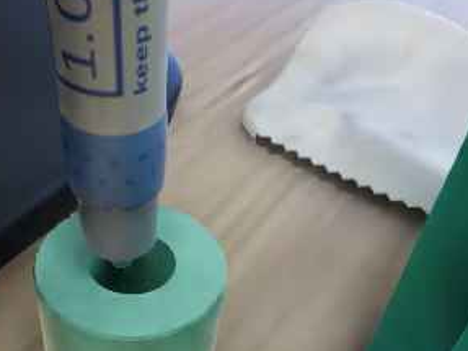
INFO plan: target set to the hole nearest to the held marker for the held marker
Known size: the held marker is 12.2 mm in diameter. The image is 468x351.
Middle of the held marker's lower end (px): [121, 264]
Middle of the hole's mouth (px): [131, 261]
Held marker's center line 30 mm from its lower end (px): [112, 80]
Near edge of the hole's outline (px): [131, 294]
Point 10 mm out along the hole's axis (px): [132, 210]
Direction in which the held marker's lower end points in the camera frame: [-0.05, 0.66, 0.75]
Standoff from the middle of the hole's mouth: 0.2 cm
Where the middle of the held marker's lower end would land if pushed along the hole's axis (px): [121, 274]
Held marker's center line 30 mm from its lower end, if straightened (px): [120, 72]
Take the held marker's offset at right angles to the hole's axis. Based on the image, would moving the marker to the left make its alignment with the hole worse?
Yes
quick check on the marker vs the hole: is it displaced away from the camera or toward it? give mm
toward the camera, 3 mm
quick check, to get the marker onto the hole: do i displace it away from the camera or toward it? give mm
away from the camera, 3 mm
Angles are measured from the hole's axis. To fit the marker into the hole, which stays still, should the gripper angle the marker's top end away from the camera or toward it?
Angle the top end 3 degrees away from the camera.
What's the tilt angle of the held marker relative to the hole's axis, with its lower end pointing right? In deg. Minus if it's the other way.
+2
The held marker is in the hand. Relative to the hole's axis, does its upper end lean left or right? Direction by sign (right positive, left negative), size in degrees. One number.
-2
